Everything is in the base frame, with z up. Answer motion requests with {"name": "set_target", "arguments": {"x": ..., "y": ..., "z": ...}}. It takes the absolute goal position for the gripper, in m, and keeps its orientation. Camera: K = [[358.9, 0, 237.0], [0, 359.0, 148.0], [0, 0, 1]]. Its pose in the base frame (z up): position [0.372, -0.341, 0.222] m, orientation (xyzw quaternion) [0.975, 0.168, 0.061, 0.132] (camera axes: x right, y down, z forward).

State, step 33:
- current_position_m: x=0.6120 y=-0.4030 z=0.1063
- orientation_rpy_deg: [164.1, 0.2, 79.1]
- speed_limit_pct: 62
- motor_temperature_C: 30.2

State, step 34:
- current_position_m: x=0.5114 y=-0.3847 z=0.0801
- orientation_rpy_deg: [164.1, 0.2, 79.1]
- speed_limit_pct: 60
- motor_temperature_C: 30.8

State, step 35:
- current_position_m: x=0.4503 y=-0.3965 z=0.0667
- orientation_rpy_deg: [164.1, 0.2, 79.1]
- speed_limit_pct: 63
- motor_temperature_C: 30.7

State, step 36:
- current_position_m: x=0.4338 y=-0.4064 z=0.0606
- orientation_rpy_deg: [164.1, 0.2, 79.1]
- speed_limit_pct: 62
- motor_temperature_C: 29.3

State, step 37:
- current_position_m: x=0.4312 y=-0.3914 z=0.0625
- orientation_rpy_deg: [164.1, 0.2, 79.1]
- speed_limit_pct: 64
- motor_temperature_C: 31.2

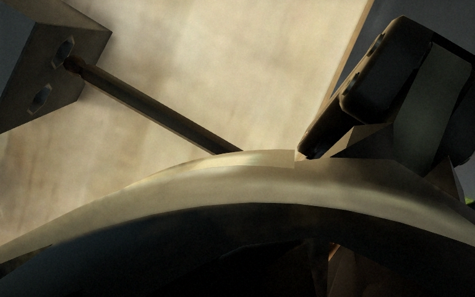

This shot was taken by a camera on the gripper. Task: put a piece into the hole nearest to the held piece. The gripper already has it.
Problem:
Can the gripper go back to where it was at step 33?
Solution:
{"name": "set_target", "arguments": {"x": 0.6120, "y": -0.4030, "z": 0.1063}}
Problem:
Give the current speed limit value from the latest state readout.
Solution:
64%
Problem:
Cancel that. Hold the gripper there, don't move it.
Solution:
{"name": "set_target", "arguments": {"x": 0.4312, "y": -0.3914, "z": 0.0625}}
